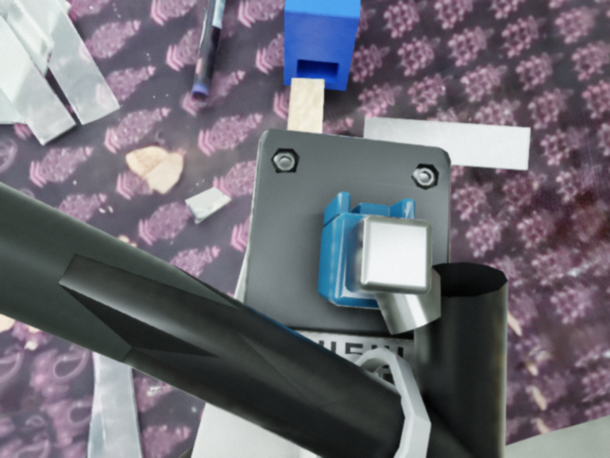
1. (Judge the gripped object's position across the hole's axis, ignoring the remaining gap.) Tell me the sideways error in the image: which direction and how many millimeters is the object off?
Left, 5 mm
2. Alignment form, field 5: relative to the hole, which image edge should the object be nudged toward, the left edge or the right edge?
Right edge
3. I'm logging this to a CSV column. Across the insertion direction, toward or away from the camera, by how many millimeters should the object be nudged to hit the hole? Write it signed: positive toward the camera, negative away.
8
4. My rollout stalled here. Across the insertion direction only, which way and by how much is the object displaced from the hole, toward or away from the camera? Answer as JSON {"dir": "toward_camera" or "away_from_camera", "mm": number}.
{"dir": "away_from_camera", "mm": 8}
